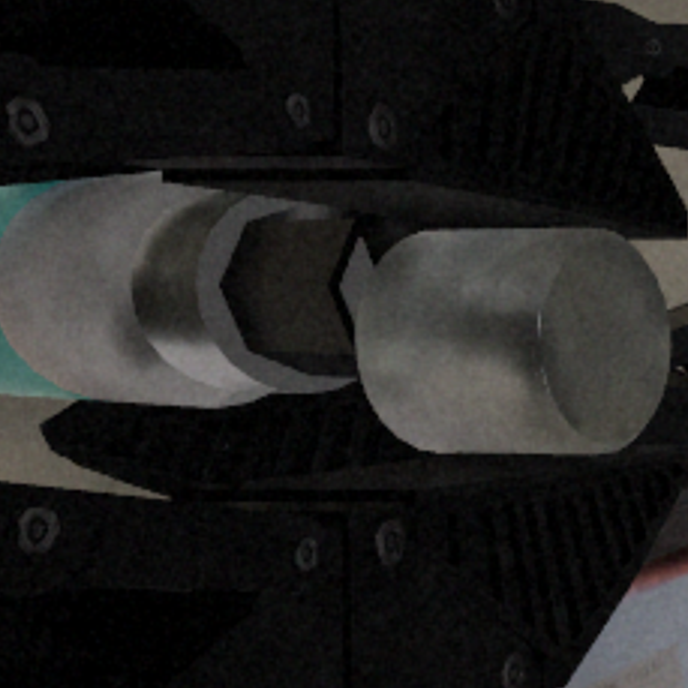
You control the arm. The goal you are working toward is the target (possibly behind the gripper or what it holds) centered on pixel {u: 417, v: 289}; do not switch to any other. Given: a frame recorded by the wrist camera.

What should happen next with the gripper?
Swing the held cap's rear end 13 degrees toward the viewer, pivoting on its leading end. Shift the held cap 7.1 mm toward the top of the picture. Then slide it straight on.
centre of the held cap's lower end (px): [444, 341]
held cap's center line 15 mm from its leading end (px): [540, 341]
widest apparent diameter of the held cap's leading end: 223 px
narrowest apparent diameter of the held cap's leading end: 165 px
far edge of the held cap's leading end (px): [520, 341]
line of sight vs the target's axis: 36 degrees
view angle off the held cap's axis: 49 degrees
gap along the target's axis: 5.2 mm
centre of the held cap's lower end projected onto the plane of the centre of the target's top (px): [418, 340]
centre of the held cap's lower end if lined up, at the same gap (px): [443, 289]
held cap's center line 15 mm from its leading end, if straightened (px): [521, 343]
